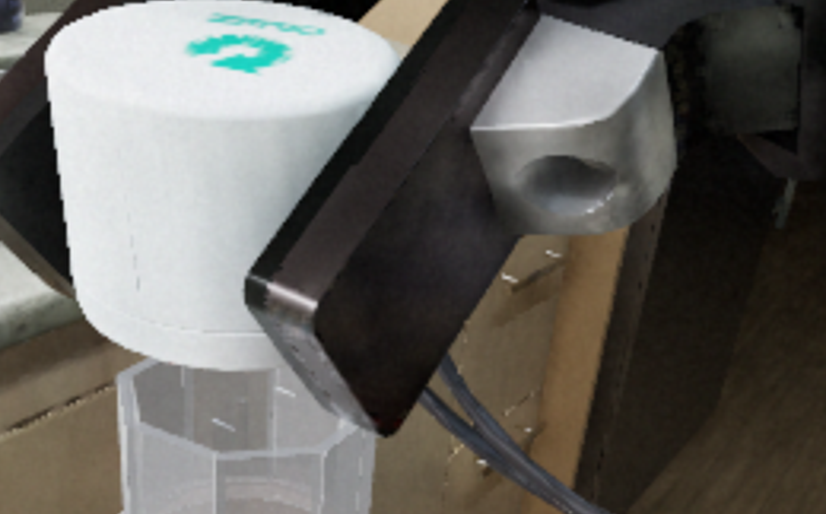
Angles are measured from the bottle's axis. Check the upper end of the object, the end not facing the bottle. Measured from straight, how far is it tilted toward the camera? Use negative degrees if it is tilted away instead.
5°

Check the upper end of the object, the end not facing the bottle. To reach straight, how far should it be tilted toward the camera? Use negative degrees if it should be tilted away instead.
-5°

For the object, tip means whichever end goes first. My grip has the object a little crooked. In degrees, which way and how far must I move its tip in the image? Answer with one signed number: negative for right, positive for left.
6°

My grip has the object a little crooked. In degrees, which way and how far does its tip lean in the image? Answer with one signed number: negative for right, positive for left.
-6°
